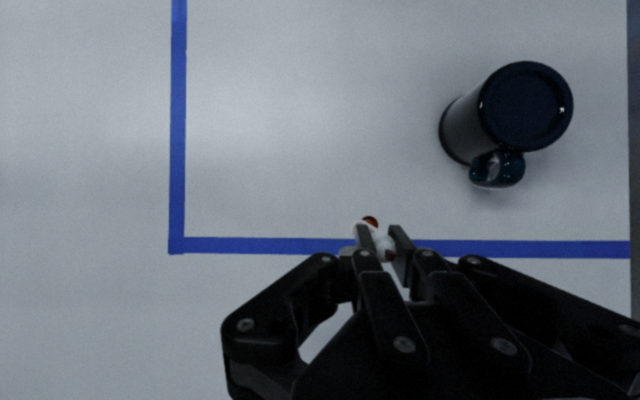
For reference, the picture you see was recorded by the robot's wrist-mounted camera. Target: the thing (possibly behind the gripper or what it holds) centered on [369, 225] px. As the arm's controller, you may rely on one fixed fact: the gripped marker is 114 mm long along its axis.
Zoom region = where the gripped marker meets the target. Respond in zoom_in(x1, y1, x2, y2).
zoom_in(310, 150, 410, 250)
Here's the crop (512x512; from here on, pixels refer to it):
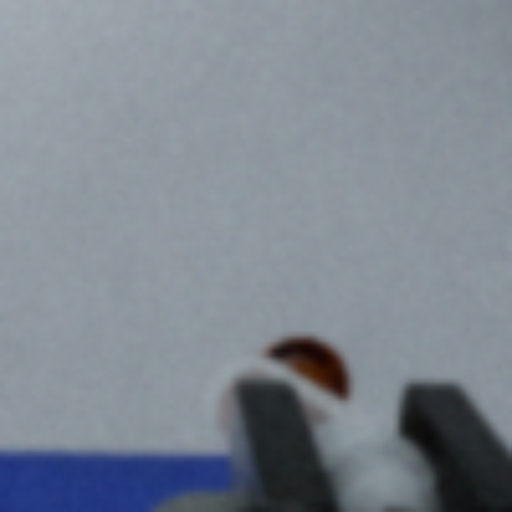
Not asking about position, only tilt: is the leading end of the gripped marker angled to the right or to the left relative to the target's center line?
left
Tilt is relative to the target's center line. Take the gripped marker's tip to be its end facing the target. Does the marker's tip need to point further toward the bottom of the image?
Yes
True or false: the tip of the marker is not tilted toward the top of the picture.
False
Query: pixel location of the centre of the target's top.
(304, 388)
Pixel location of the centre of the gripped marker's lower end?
(254, 403)
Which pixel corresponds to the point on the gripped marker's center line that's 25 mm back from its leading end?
(276, 423)
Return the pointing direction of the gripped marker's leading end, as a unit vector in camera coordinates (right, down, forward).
[0.01, -0.02, 1.00]
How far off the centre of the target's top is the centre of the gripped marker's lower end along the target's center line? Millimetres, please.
Can't tell exactly when looking along the axis: roughly 0 to 22 mm. A look from the side would help.
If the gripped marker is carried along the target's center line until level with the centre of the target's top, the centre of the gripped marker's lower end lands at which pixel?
(252, 401)
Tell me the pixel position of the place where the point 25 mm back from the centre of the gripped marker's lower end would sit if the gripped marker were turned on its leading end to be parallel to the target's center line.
(269, 419)
